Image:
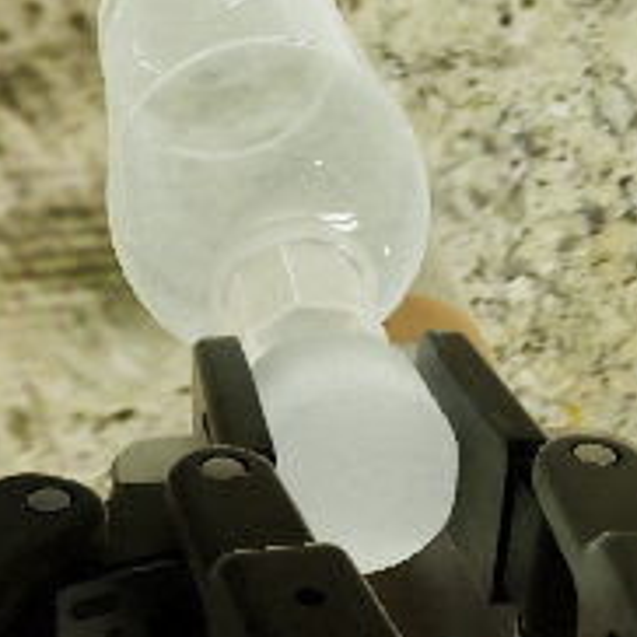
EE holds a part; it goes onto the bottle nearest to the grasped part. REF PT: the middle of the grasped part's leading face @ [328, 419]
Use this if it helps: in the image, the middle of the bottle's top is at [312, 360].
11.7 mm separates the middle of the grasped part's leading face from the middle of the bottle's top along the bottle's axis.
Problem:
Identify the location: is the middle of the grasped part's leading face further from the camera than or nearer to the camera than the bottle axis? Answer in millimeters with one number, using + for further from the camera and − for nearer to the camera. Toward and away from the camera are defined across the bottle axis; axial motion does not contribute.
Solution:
1.9
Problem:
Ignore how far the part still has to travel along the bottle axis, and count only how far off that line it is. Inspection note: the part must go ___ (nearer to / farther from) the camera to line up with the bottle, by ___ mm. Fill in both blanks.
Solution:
Nearer to, 1.9 mm
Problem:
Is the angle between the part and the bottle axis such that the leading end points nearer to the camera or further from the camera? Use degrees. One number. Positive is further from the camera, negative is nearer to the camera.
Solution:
12
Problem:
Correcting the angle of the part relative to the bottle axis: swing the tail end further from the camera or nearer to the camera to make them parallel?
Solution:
further
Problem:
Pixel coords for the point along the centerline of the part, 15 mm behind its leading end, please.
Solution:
[350, 471]
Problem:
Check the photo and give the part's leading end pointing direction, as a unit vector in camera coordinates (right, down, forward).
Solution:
[-0.04, -0.32, 0.95]
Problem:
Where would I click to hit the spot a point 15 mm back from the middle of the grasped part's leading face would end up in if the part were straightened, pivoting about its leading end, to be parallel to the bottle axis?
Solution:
[349, 491]
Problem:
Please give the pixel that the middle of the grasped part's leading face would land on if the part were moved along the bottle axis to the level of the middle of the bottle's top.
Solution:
[313, 370]
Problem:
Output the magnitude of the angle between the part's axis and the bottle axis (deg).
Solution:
13°
